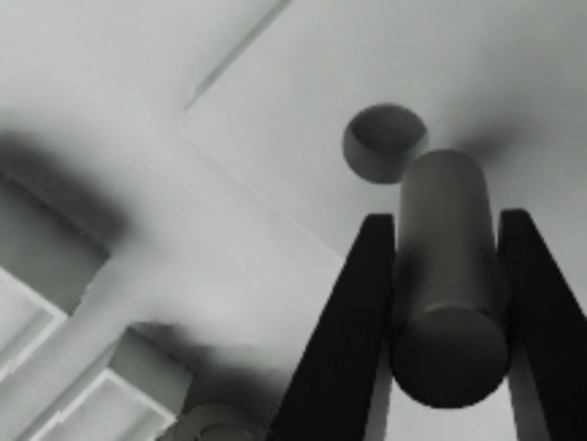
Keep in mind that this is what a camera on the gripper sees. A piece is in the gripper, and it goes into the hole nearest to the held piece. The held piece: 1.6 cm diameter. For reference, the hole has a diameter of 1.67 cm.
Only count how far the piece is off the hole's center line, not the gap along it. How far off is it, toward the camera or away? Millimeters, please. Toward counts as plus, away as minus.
-4.7 mm

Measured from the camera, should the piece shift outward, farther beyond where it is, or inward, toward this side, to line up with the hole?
Inward

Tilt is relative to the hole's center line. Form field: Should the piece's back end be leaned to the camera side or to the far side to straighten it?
The back end should be leaned 2° to the far side.

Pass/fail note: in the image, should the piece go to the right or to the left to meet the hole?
To the left

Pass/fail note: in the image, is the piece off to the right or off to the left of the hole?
Off to the right
